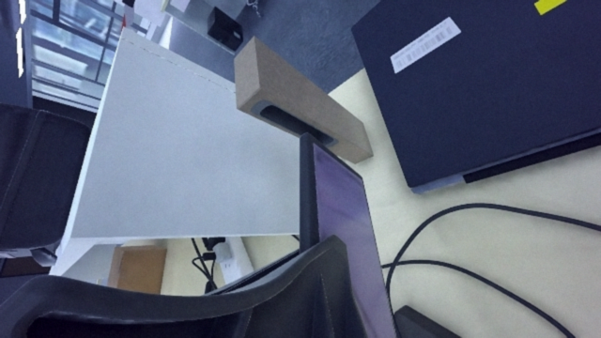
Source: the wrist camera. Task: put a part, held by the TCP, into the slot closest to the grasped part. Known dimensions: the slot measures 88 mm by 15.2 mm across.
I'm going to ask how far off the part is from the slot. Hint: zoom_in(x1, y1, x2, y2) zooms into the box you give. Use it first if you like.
zoom_in(180, 90, 400, 310)
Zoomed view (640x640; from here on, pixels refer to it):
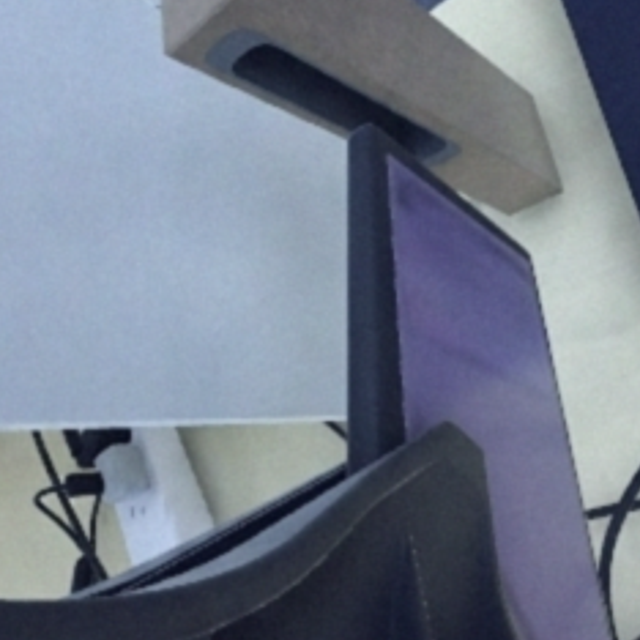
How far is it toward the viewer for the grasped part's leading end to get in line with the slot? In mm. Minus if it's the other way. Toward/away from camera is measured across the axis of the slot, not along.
8.5
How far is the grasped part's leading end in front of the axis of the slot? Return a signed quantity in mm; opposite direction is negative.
-8.5
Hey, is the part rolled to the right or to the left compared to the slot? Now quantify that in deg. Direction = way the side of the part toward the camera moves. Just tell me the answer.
0 degrees
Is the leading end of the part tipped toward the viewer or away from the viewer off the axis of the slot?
away
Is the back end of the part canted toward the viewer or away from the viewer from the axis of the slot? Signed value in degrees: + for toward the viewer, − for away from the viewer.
15
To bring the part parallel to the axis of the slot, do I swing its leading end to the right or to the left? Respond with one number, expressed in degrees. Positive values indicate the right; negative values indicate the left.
-6
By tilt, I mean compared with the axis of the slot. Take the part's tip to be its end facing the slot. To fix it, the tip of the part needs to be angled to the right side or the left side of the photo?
It needs to be angled to the left side.
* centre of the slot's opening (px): [354, 112]
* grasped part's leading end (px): [448, 197]
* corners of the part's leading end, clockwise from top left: [346, 132], [369, 116], [529, 248], [508, 258]
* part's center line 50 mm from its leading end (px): [467, 351]
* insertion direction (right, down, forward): [-0.16, -0.90, 0.40]
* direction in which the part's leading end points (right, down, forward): [-0.01, -0.80, 0.60]
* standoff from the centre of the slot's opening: 30.6 mm
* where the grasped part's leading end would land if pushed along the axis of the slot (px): [427, 110]
